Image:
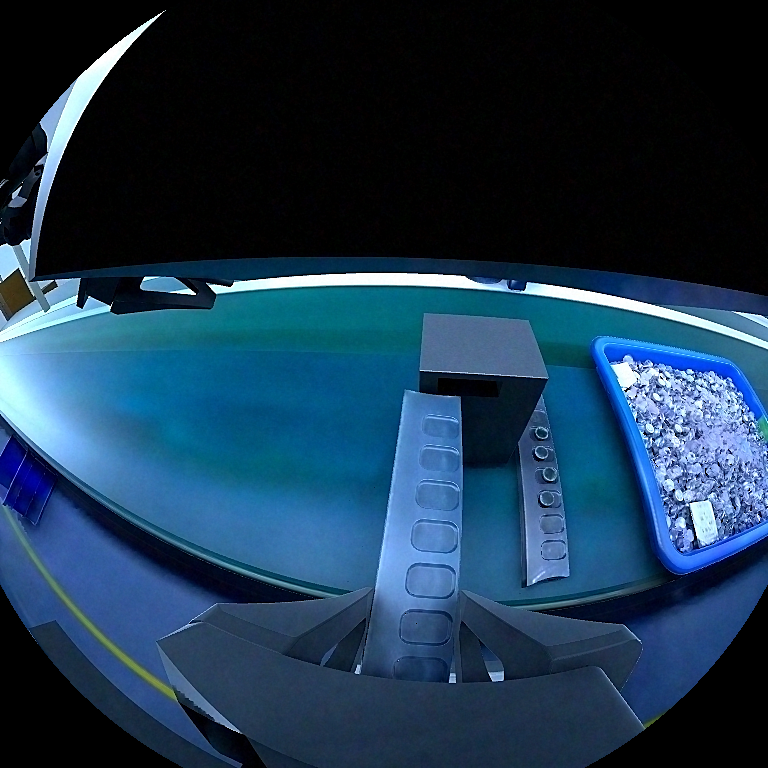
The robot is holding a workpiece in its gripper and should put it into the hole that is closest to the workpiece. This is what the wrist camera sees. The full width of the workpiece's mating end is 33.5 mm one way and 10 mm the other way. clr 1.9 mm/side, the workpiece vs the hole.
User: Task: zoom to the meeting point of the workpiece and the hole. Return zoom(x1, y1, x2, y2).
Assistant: zoom(270, 340, 550, 620)
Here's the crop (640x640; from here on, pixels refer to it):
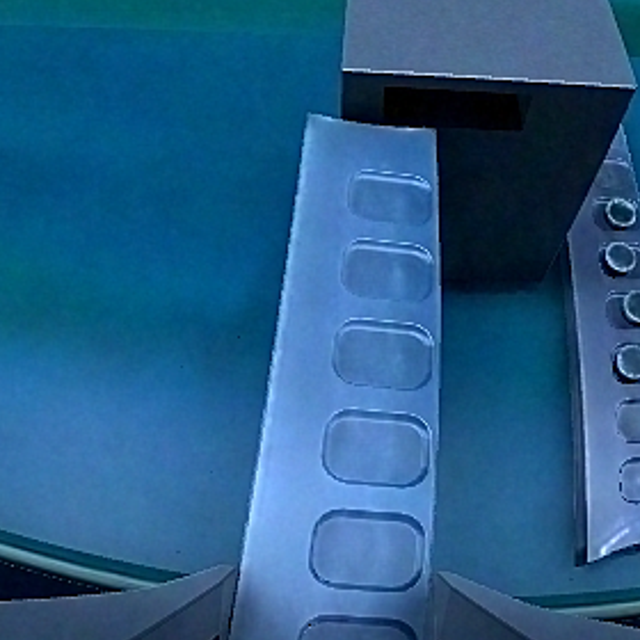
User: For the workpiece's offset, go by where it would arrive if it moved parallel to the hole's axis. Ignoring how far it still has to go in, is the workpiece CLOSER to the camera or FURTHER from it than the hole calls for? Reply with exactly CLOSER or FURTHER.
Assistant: FURTHER
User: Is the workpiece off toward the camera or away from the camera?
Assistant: away from the camera
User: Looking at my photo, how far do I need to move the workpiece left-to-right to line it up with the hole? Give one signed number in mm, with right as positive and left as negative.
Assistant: +22 mm
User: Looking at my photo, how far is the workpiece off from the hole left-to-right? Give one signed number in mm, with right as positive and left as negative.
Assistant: -22 mm
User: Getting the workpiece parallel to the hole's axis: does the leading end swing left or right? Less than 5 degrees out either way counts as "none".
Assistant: none
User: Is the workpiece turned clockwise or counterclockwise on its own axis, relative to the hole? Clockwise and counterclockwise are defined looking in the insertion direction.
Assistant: clockwise
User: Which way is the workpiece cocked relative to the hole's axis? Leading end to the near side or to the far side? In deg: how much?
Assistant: far side, 2 degrees
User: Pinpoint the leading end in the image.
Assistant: (369, 132)
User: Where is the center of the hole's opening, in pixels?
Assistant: (456, 109)
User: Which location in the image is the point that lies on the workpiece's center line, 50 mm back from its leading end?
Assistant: (359, 301)
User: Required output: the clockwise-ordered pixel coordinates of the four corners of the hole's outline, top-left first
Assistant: (384, 86), (532, 95), (521, 131), (381, 123)
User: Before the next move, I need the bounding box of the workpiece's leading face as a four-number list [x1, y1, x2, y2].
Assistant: [304, 111, 435, 153]
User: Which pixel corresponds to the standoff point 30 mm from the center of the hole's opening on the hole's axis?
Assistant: (461, 208)
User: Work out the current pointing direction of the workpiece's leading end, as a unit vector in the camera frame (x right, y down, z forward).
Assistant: [0.14, -0.70, 0.70]
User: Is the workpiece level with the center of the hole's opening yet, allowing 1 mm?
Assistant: yes
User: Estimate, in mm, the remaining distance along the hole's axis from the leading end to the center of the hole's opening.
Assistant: 1 mm
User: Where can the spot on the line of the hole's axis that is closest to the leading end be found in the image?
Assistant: (456, 111)
